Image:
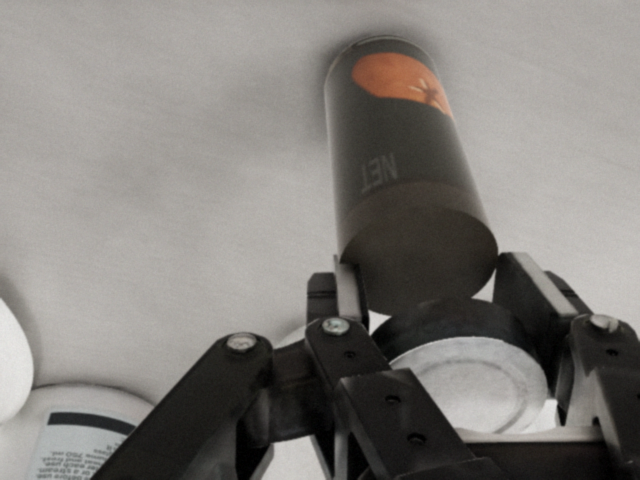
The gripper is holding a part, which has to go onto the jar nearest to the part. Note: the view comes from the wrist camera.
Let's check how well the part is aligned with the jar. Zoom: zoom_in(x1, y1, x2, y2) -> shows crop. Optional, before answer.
zoom_in(280, 120, 640, 480)
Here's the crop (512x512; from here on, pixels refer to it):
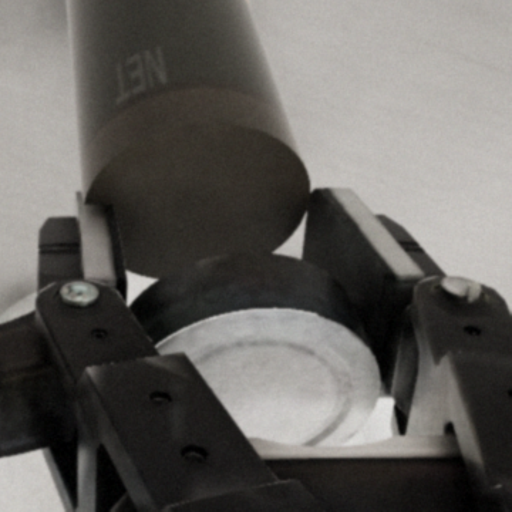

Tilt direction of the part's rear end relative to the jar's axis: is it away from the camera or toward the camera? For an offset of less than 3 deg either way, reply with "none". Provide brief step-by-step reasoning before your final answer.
Leading end at (233, 342)
10 mm back along its center line: (245, 390)
If it were straight, that would be at (244, 395)
The difference has a component of 3.9 px toward the camera
At about 3.33 px/mm, that's 3.9 / 3.33 = 1.2 mm
Its rear end leans asin(1.2 / 10) = 7° that way, so its leading end points away from the camera
So: Toward

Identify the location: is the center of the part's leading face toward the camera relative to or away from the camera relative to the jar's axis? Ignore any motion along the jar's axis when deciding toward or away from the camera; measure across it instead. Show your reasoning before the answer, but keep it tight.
Leading end at (233, 342), jar at (195, 209)
Gap along the axis ≈ 22.2 mm
Pushed straight on, it lands at (211, 242)
Its miss has a component of 35.5 px away from the camera
Scale that way ≈ 3.64 px/mm
Offset = 35.5 / 3.64 = 9.8 mm
So: Away

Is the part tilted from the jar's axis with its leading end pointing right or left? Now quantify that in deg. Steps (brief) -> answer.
Leading end at (233, 342)
10 mm back along its center line: (245, 390)
If it were straight, that would be at (244, 395)
The difference has a component of 2.0 px right
At about 6.41 px/mm, that's 2.0 / 6.41 = 0.3 mm
Its rear end leans asin(0.3 / 10) = 2° that way, so its leading end points left
So: Left, 2 deg
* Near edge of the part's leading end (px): (215, 256)
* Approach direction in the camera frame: [-0.04, -0.70, 0.72]
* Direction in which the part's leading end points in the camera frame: [-0.04, -0.60, 0.80]
